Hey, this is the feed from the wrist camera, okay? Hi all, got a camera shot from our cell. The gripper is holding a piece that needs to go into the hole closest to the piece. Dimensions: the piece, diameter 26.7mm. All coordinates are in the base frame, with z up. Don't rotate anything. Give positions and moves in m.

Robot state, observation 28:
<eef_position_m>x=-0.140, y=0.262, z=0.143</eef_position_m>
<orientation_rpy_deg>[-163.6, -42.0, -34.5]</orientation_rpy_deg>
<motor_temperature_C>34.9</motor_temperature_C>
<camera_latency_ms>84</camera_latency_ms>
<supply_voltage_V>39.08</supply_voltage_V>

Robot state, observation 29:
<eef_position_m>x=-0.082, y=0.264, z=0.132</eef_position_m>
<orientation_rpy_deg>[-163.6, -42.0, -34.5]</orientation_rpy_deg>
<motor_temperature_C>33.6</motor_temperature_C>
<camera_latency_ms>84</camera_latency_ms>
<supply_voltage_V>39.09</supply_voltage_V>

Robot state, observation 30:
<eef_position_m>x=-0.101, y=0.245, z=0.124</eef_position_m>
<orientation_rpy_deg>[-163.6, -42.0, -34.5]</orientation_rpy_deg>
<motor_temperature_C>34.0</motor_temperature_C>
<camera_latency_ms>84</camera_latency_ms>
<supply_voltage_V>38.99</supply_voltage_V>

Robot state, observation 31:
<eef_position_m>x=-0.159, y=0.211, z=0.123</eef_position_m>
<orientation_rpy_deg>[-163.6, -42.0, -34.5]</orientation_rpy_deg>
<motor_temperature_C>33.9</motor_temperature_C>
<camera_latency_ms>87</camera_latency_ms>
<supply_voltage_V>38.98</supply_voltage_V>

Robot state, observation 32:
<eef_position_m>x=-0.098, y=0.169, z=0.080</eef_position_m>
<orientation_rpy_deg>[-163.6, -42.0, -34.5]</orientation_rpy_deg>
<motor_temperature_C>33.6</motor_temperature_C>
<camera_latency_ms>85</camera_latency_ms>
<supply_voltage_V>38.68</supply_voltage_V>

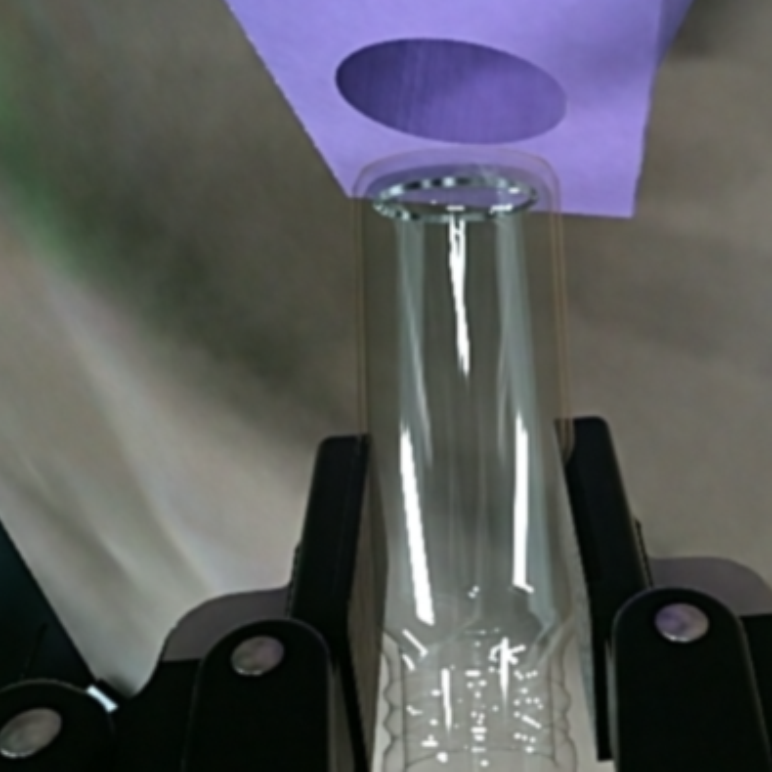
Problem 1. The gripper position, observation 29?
x=-0.082, y=0.264, z=0.132
